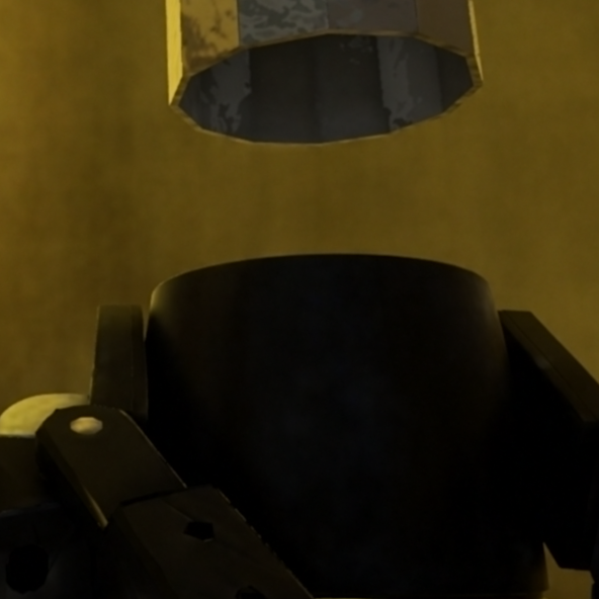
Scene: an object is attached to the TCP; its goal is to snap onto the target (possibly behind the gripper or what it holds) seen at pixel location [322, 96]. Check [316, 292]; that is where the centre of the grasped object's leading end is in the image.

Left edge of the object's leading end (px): [153, 297]
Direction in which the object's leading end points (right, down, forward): [0.01, -0.95, 0.32]
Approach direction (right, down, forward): [-0.01, -0.95, 0.31]
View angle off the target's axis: 68°
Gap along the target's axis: 32 mm
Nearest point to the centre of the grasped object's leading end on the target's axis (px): [337, 290]
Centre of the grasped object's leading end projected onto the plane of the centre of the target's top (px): [302, 98]

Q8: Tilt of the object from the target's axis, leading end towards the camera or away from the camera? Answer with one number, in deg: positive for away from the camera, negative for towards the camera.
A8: 1

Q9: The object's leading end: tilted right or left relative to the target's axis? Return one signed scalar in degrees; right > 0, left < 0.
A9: 1

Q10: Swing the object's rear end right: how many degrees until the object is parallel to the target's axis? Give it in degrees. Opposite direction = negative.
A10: 1

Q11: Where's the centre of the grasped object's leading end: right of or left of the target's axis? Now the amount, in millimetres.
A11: 3 mm left
